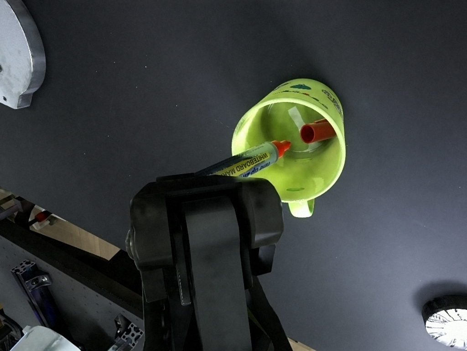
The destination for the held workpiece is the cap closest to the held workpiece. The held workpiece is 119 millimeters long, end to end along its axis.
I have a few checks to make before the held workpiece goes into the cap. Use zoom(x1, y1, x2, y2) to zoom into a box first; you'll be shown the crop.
zoom(250, 70, 350, 170)
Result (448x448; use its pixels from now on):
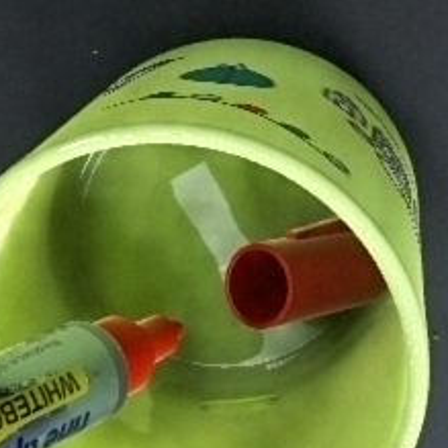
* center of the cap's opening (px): [257, 286]
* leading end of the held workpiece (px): [181, 325]
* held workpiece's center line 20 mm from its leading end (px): [114, 357]
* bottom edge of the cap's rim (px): [264, 323]
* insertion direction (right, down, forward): [0.82, -0.22, 0.52]
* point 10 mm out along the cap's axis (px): [223, 293]
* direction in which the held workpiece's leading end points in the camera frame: [0.72, -0.36, 0.59]
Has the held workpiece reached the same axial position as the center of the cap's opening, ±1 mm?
no
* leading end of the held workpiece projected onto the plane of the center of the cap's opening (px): [289, 301]
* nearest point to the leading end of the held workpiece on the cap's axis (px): [149, 308]
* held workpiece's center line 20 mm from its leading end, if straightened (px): [101, 343]
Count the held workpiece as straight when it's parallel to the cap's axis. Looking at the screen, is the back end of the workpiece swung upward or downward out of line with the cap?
downward
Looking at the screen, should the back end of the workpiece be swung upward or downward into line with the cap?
upward
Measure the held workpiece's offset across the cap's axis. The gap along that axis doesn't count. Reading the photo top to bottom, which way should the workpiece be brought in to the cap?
Toward the top
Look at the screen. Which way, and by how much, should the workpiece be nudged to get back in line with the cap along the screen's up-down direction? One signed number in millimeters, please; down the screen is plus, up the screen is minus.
-4 mm
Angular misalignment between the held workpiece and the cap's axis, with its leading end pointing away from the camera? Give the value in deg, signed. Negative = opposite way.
6
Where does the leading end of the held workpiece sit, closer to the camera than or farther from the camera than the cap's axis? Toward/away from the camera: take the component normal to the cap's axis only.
closer
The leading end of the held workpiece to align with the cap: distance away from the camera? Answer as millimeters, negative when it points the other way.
7
